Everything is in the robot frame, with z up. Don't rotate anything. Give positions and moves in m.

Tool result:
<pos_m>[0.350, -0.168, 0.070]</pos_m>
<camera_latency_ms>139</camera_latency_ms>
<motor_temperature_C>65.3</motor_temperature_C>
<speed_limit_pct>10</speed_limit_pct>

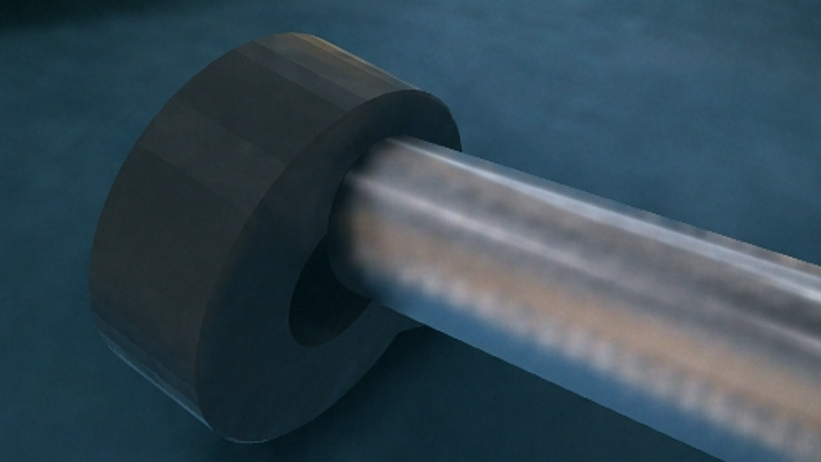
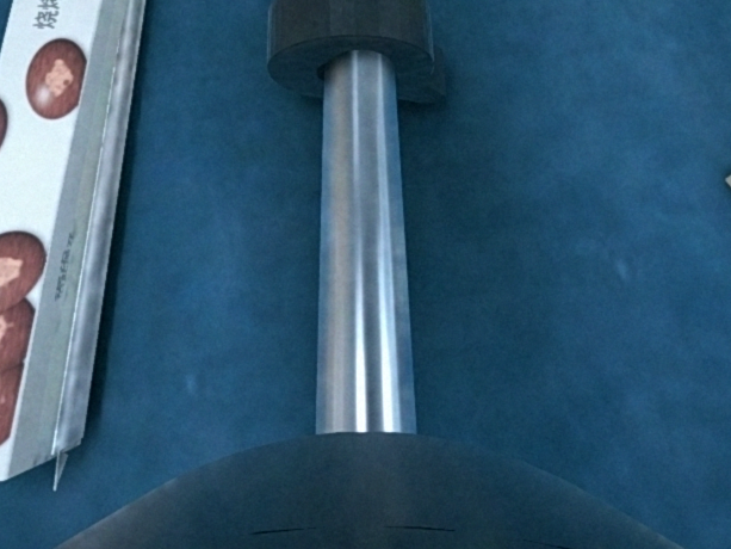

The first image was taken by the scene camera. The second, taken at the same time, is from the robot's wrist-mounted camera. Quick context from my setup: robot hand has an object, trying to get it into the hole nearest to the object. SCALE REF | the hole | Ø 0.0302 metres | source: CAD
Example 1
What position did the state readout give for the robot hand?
[0.350, -0.168, 0.070]
